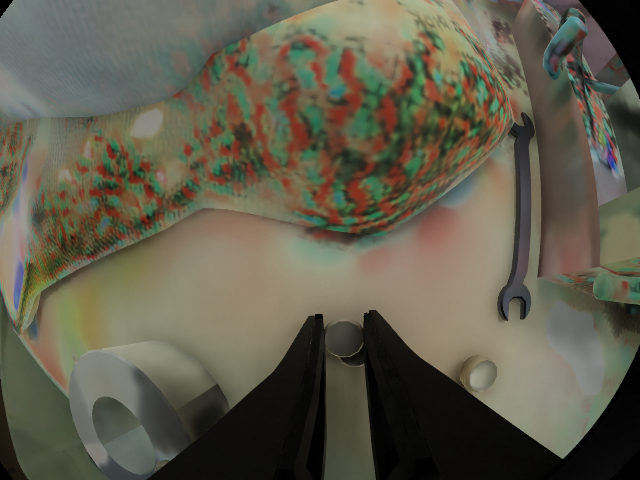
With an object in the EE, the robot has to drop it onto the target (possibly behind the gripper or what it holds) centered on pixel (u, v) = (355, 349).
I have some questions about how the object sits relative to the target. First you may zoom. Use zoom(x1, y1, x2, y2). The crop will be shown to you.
zoom(270, 280, 390, 400)
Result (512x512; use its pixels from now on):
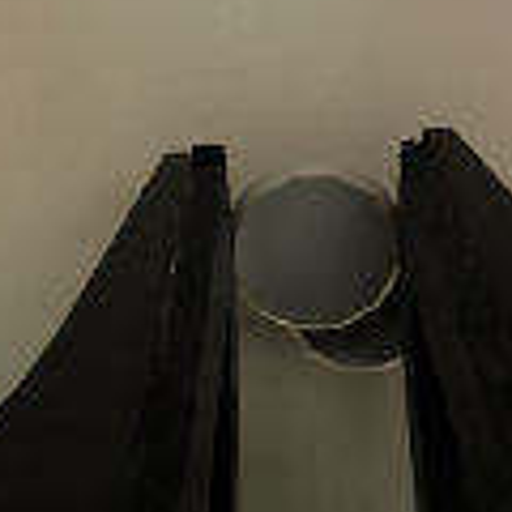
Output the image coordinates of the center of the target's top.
(364, 298)
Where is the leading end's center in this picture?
(314, 238)
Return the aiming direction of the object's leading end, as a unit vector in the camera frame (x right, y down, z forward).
[0.06, 0.07, 1.00]
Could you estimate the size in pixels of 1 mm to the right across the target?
10.3
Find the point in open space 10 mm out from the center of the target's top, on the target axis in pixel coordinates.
(371, 320)
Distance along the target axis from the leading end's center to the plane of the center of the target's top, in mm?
Unclear from nearly end-on: probably 0 to 8 mm. A look from the side would help.
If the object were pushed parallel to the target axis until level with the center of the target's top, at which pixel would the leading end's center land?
(313, 228)
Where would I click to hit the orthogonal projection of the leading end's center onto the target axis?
(368, 311)
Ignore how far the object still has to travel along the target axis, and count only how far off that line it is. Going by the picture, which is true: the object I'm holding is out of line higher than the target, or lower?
higher
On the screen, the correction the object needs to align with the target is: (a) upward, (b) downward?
(b) downward
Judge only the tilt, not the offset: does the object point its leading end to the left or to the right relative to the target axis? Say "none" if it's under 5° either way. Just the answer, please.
none
